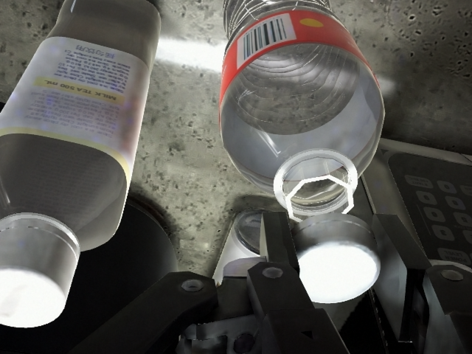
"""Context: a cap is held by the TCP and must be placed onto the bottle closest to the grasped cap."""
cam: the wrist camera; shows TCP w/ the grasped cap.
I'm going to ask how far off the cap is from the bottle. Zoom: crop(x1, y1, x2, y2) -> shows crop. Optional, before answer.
crop(240, 130, 420, 310)
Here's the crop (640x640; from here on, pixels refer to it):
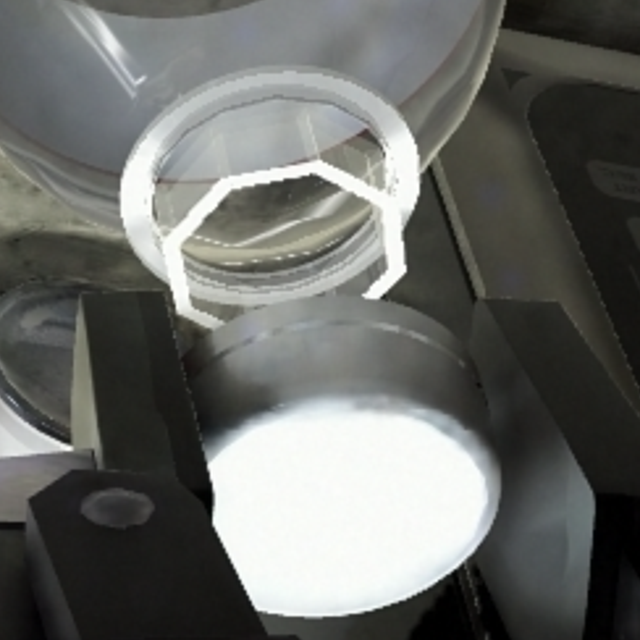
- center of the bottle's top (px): (286, 258)
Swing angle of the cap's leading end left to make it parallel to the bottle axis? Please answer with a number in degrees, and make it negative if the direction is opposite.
1
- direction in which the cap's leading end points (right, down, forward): [-0.01, -0.61, 0.79]
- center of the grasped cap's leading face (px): (314, 414)
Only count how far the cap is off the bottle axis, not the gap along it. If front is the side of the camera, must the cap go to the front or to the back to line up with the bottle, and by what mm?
To the front, 2.1 mm.
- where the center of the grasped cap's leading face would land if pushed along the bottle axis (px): (282, 277)
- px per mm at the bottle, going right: 10.9
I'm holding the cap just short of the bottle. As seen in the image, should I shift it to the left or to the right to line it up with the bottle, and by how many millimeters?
To the right, 0.7 mm
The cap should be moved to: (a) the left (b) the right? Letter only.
b
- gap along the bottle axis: 0.0178 m
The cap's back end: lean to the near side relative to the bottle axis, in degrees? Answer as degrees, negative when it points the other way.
1
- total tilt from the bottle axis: 1°
